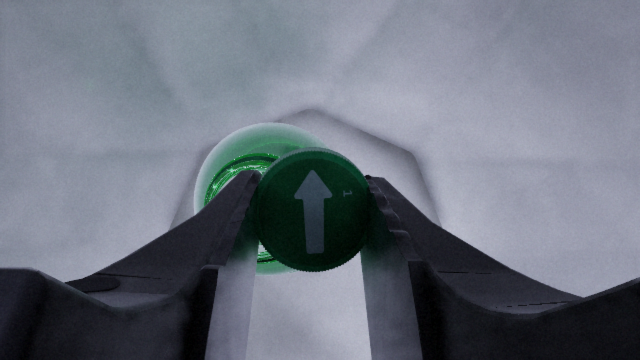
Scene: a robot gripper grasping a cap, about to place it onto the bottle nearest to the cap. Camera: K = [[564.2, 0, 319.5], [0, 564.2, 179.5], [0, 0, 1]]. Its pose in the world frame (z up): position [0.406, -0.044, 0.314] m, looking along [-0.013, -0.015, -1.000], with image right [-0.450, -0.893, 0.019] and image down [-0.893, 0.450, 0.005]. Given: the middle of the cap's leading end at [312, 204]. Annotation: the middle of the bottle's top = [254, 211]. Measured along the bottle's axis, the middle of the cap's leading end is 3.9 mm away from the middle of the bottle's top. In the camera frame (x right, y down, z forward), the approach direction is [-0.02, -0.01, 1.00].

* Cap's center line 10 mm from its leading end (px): [313, 211]
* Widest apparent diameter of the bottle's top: 94 px
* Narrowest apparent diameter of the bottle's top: 92 px
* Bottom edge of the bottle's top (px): [254, 259]
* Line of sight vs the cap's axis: 9°
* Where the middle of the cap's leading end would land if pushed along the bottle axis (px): [312, 203]
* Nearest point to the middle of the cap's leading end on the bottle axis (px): [253, 212]
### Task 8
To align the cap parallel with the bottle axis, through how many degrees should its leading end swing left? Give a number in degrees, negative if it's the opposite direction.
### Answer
-1
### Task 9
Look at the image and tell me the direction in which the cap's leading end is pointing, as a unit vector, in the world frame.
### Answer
[0.10, -0.04, -0.99]
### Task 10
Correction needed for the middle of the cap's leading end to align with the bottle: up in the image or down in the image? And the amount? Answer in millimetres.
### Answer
2.1 mm down
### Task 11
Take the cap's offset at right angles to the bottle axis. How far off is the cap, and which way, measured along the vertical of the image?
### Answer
2.1 mm toward the top
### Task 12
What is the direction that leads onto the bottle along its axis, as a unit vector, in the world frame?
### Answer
[0.00, 0.00, -1.00]
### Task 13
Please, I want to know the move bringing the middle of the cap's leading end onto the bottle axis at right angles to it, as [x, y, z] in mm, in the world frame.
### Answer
[5.1, 14.7, 0.0]
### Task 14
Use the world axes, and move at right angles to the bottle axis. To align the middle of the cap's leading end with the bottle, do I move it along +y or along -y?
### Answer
+y
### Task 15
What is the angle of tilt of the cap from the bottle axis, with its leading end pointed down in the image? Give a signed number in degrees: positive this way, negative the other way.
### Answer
-6
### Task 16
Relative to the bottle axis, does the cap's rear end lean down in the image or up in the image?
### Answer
Down
